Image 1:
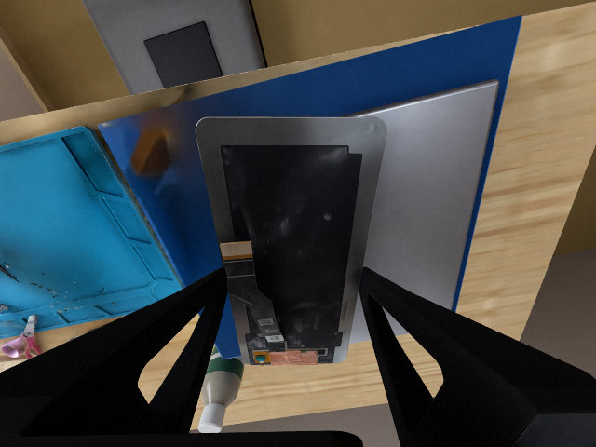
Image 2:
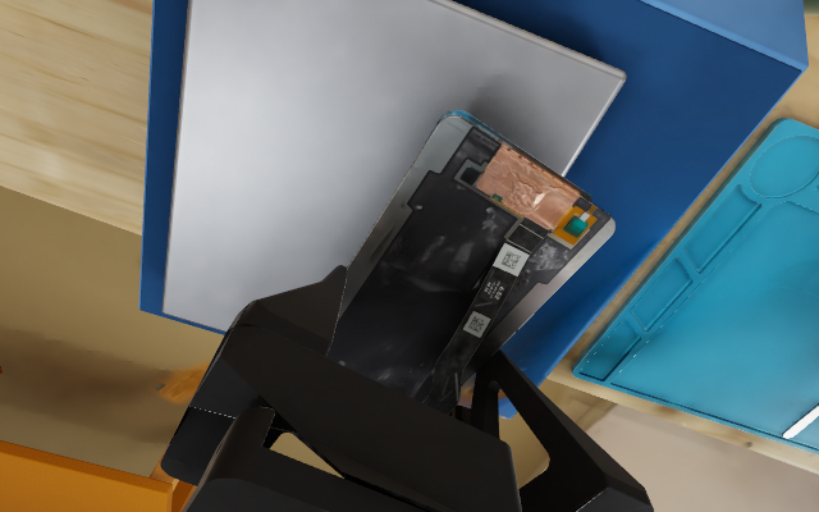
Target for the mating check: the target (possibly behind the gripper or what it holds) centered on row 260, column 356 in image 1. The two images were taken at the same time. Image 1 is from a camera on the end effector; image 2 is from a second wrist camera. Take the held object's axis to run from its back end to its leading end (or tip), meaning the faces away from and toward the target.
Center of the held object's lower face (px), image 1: x=294, y=277
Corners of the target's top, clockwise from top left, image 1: x=202, y=138, x=502, y=80, x=447, y=333, x=278, y=356
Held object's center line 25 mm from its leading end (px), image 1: x=294, y=316
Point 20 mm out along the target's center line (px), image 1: x=365, y=279
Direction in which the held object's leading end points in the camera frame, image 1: [-0.02, -0.45, 0.89]
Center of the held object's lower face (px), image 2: x=416, y=318
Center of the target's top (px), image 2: x=346, y=219
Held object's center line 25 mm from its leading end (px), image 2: x=414, y=361
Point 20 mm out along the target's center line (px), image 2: x=336, y=241
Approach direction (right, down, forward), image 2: [0.07, -0.52, 0.85]
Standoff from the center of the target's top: 28 mm
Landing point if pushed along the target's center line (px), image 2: x=420, y=280
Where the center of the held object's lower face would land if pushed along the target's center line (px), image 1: x=293, y=250
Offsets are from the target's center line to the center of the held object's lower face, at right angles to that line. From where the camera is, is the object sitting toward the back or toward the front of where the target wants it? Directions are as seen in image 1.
front
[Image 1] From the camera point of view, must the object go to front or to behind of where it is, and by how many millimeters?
To behind, 21 mm
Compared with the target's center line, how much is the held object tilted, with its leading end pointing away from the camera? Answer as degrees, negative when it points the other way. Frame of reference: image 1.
-1
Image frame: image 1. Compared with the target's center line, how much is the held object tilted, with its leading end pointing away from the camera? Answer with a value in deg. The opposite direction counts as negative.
-1
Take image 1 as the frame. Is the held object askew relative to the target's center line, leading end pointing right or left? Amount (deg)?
Right, 1°
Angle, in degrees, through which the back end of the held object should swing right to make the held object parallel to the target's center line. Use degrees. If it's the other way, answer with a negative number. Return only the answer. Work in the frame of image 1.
1
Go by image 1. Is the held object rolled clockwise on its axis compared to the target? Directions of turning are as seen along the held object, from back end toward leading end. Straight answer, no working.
Yes
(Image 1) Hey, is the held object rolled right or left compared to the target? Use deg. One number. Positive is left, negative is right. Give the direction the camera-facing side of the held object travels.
-10
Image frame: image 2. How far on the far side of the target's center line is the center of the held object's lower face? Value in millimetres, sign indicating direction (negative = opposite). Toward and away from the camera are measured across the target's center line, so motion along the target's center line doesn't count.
22
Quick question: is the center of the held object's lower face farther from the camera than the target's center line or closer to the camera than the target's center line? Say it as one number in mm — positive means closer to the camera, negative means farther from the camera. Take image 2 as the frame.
-22
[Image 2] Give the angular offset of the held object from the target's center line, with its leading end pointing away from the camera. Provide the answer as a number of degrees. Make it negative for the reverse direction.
1
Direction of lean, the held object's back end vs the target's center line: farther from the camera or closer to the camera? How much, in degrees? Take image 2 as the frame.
Closer, 1°
